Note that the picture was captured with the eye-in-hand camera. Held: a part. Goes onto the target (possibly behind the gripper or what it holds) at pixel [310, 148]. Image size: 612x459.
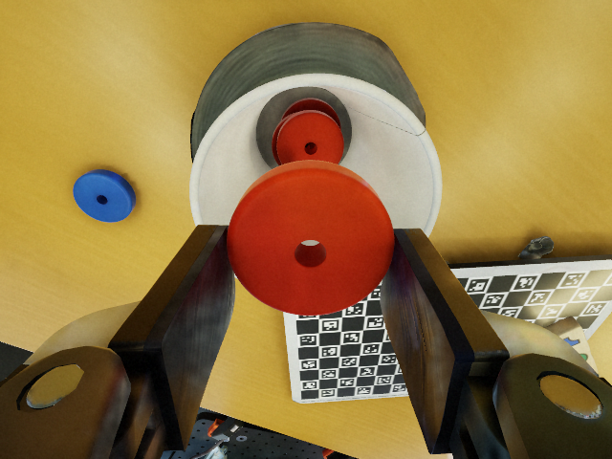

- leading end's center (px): (310, 233)
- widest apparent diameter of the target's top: 68 px
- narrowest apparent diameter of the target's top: 65 px
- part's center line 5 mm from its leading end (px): (310, 243)
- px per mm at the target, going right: 1.8
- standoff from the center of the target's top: 104 mm
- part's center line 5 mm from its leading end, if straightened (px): (311, 244)
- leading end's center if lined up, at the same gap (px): (337, 267)
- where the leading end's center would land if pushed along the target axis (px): (297, 128)
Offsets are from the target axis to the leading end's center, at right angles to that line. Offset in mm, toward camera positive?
12 mm
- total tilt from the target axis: 6°
